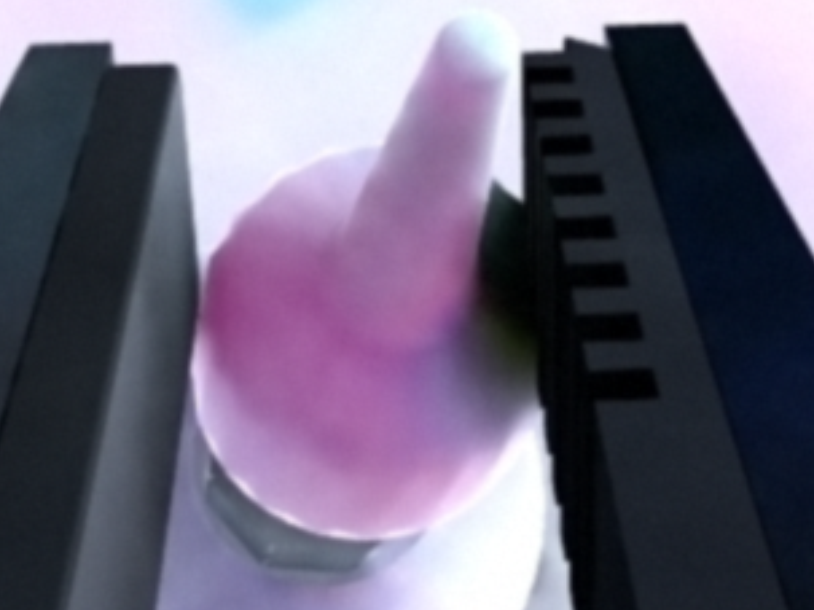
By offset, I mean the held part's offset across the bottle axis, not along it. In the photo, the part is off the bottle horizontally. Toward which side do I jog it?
The left side
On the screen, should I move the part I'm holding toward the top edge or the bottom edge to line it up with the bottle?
bottom
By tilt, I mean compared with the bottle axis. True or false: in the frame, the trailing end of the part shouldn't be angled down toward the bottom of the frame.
False
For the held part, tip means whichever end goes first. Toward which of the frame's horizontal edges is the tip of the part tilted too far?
Toward the bottom edge
